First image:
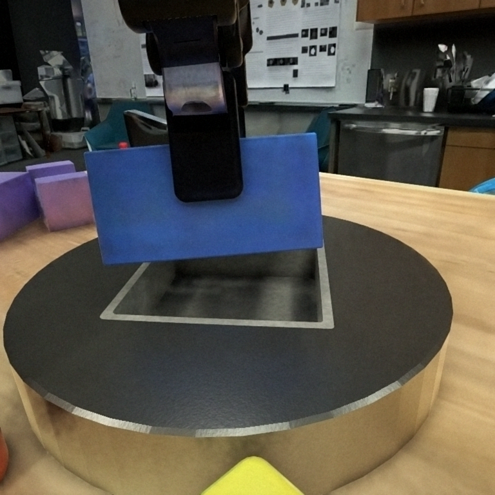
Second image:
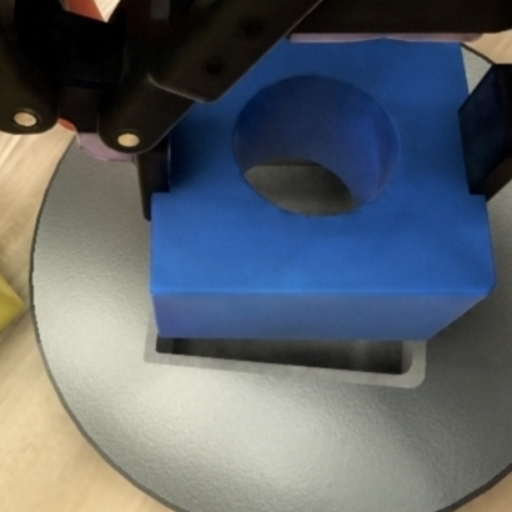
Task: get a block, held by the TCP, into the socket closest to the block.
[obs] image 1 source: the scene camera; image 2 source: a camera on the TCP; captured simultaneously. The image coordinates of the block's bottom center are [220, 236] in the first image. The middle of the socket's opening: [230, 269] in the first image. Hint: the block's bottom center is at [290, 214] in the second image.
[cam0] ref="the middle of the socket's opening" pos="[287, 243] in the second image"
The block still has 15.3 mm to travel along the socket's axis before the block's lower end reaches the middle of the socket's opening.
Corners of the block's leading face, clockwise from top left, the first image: [100, 266], [154, 228], [300, 216], [324, 248]
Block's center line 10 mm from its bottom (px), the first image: [218, 213]
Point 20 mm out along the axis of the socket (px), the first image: [228, 227]
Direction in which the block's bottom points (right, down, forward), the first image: [0.09, 0.97, 0.21]
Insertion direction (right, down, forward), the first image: [0.04, 0.92, 0.40]
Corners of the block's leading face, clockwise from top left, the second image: [163, 105], [407, 104], [437, 341], [157, 338]
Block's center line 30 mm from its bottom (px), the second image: [308, 160]
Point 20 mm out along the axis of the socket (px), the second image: [284, 219]
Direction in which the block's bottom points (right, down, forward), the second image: [0.04, 0.33, 0.94]
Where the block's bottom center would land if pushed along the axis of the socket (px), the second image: [291, 232]
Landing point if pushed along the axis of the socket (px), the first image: [222, 268]
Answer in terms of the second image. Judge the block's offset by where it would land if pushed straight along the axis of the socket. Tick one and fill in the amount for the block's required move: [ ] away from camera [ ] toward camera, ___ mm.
Toward camera, 3.4 mm
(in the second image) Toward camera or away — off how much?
3.4 mm away from the camera.
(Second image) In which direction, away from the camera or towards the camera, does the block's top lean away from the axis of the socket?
Away
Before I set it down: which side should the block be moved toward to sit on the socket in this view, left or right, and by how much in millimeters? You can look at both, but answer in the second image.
Left, 1.8 millimeters
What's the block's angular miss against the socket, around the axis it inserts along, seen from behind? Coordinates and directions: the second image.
7 degrees counterclockwise
